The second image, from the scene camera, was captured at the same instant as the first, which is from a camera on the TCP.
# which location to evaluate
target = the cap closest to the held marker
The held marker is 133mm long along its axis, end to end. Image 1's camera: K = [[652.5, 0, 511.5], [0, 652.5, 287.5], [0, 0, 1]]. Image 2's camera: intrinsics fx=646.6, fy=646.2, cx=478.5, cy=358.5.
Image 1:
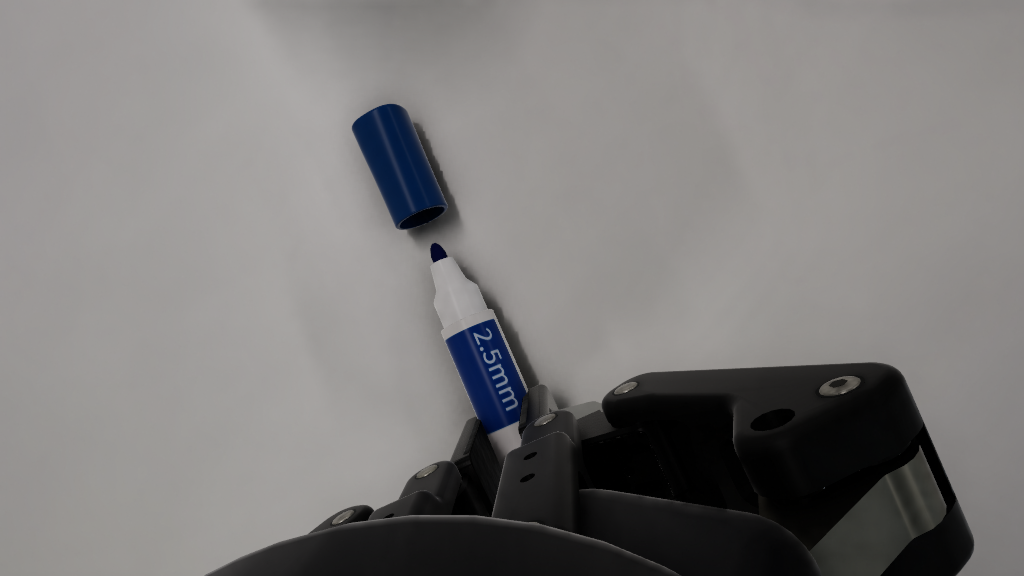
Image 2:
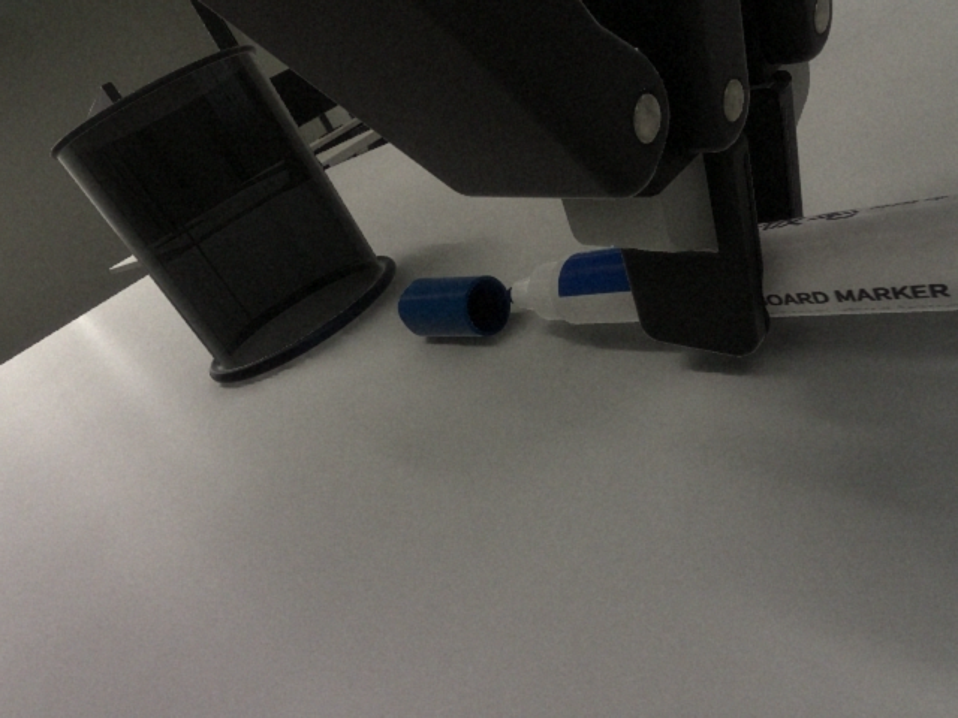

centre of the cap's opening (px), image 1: [422, 217]
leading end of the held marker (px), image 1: [433, 243]
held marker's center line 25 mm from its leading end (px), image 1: [468, 323]
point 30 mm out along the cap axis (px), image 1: [463, 312]
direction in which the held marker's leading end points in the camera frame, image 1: [-0.40, -0.90, 0.15]
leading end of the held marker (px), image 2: [506, 295]
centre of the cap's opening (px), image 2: [488, 306]
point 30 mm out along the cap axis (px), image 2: [570, 304]
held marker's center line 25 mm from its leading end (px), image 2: [577, 288]
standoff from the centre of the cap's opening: 0.88 cm
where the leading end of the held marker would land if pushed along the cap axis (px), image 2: [484, 296]
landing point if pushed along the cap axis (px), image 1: [421, 215]

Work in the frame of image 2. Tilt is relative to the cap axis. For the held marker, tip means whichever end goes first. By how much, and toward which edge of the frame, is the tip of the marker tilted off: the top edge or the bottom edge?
2° toward the bottom edge

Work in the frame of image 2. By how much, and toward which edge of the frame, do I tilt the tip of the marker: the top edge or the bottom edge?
2° toward the top edge

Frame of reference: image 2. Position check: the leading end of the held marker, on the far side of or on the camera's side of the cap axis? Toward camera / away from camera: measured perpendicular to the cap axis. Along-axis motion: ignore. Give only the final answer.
camera's side

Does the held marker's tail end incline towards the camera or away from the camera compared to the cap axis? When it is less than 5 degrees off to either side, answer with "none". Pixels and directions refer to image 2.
none

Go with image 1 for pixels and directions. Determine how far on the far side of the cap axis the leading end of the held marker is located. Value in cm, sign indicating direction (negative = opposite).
-0.28
